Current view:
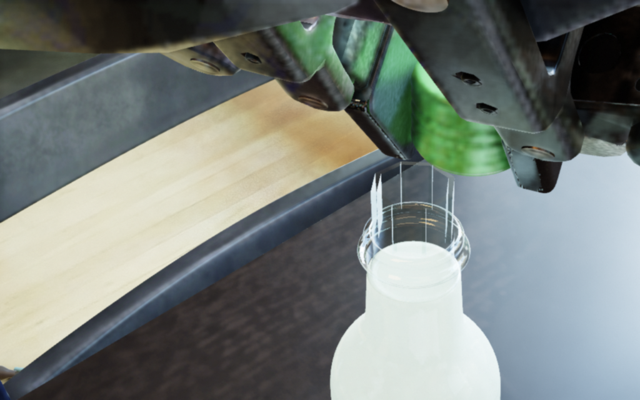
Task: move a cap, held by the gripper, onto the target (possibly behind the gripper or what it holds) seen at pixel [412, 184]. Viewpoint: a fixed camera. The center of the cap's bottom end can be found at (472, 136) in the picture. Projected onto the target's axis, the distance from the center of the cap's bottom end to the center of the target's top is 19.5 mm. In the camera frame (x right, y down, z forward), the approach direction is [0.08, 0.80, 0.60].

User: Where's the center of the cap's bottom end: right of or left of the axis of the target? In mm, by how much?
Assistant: Right, 12.9 mm

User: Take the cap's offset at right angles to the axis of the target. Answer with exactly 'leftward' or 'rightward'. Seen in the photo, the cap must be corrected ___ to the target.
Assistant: leftward
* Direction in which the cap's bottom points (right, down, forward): [0.09, 0.69, 0.71]
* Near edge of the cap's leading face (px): (472, 178)

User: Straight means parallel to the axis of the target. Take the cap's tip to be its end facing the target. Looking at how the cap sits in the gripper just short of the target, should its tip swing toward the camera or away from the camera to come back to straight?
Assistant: Its tip should swing 9° toward the camera.

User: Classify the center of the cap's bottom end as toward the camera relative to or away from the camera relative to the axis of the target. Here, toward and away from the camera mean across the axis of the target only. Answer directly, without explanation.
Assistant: Toward

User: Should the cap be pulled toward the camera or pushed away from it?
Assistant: pushed
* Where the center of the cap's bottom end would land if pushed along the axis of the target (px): (468, 209)
